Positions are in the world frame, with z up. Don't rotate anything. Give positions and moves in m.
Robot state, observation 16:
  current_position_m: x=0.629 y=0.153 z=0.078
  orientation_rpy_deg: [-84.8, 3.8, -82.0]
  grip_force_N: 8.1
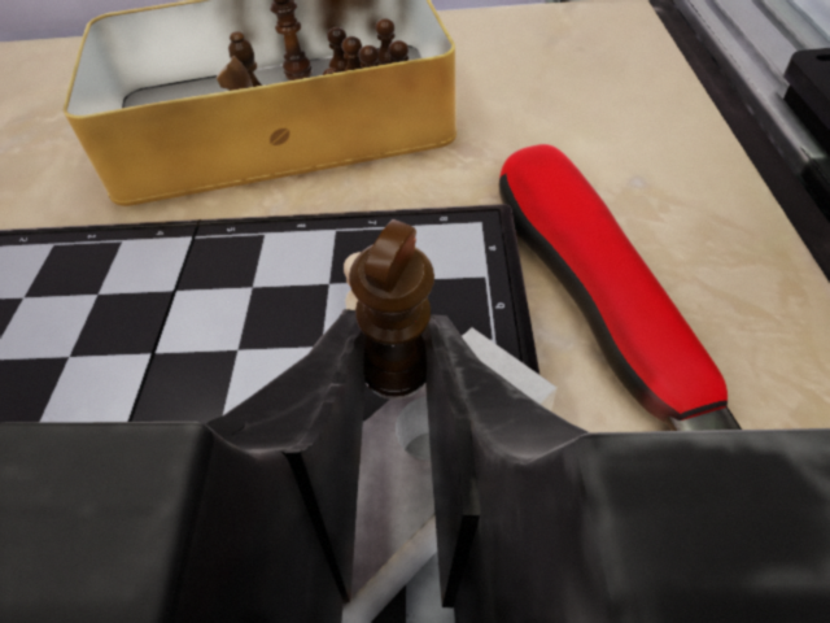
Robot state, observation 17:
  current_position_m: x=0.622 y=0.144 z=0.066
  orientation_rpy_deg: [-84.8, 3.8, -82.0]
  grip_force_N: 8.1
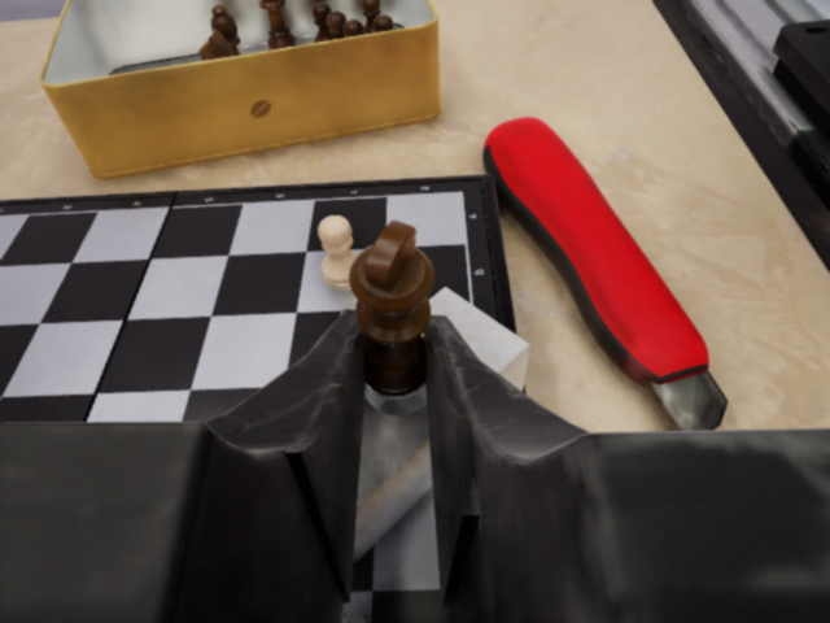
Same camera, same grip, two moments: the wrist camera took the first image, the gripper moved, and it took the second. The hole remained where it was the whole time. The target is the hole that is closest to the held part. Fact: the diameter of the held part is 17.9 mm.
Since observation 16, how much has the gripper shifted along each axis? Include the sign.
x=-0.007 y=-0.009 z=-0.012
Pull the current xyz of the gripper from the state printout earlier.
x=0.622 y=0.144 z=0.066
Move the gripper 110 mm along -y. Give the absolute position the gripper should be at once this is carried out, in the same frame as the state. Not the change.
x=0.622 y=0.034 z=0.066
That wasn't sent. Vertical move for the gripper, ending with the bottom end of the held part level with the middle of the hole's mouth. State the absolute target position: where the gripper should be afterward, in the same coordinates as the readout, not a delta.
x=0.622 y=0.144 z=0.061
